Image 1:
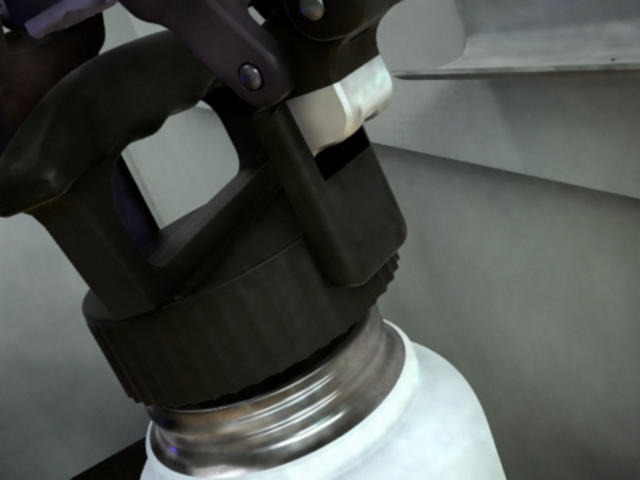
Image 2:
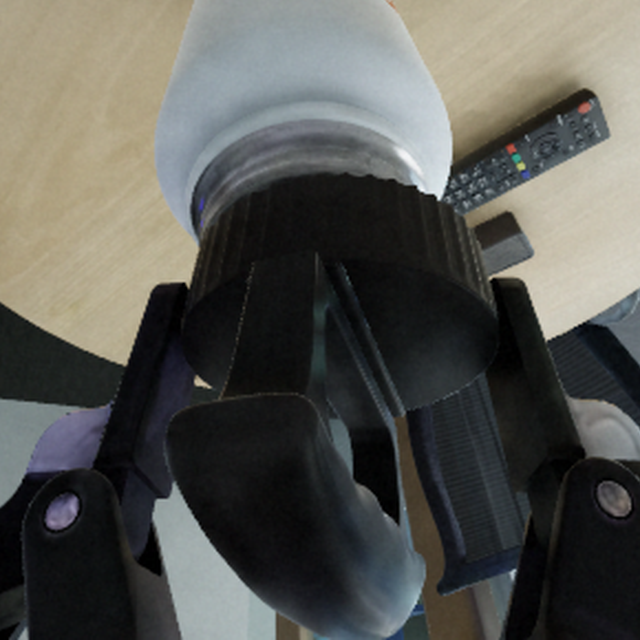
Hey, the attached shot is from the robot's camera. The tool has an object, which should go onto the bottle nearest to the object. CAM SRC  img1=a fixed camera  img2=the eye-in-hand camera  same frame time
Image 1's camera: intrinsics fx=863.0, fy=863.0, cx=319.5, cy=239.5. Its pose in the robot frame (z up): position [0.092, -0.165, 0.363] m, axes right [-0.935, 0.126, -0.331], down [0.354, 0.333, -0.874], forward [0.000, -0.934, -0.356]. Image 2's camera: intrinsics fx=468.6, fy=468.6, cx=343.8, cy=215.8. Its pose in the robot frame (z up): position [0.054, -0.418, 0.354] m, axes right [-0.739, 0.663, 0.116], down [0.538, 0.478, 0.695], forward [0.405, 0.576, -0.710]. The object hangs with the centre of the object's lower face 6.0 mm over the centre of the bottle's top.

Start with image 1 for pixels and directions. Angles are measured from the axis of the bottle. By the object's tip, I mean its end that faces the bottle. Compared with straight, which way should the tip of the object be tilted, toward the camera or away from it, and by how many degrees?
Away from the camera, 3.4°
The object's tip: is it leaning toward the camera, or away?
toward
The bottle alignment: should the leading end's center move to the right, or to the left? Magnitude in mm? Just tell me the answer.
left, 3.4 mm
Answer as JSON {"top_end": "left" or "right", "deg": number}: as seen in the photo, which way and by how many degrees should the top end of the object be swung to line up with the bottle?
{"top_end": "right", "deg": 4.7}
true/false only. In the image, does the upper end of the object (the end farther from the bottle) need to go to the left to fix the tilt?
false
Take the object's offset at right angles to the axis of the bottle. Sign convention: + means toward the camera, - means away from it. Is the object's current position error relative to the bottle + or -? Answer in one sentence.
The error is +.
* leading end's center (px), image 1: [261, 313]
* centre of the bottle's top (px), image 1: [254, 334]
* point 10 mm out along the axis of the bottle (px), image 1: [238, 298]
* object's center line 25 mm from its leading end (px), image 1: [211, 219]
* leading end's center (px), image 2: [340, 278]
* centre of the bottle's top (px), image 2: [316, 261]
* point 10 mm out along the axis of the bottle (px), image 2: [319, 292]
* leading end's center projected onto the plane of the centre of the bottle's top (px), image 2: [337, 259]
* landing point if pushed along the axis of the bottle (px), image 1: [270, 335]
